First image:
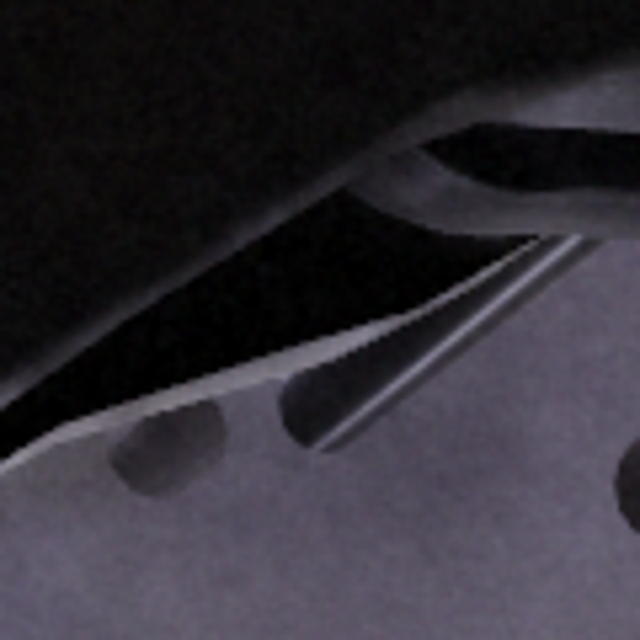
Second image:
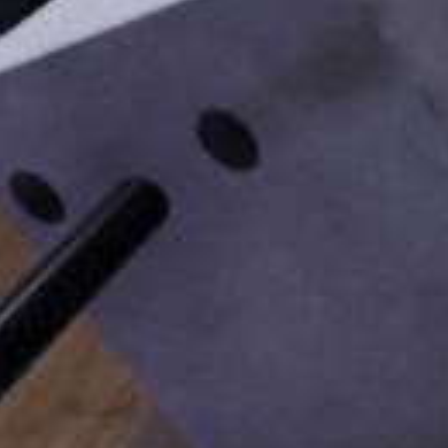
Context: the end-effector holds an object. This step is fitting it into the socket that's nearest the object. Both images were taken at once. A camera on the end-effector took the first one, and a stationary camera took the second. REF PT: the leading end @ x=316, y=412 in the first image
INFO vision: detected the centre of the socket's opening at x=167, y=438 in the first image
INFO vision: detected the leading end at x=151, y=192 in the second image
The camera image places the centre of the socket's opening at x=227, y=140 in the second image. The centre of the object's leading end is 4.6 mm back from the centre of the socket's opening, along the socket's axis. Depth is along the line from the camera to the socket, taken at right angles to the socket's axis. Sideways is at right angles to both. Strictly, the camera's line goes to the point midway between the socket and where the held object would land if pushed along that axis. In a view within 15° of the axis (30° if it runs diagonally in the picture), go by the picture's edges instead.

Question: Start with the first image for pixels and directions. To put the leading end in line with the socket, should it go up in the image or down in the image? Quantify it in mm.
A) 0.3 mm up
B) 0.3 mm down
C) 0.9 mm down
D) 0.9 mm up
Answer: C
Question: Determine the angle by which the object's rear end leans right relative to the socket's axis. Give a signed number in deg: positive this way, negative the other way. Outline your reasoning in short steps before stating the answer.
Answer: Leading end at x=316, y=412
10 mm back along its center line: x=398, y=344
If it were straight, that would be at x=383, y=355
The difference has a component of 13.7 px right
At about 20.99 px/mm, that's 13.7 / 20.99 = 0.7 mm
Its rear end leans asin(0.7 / 10) = 4° that way, so its leading end points left
Answer: 4
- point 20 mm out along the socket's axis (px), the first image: x=293, y=321
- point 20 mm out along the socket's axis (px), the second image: x=67, y=293
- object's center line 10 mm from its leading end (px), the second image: x=72, y=274
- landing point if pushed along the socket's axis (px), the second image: x=184, y=160
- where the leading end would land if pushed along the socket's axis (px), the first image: x=287, y=437
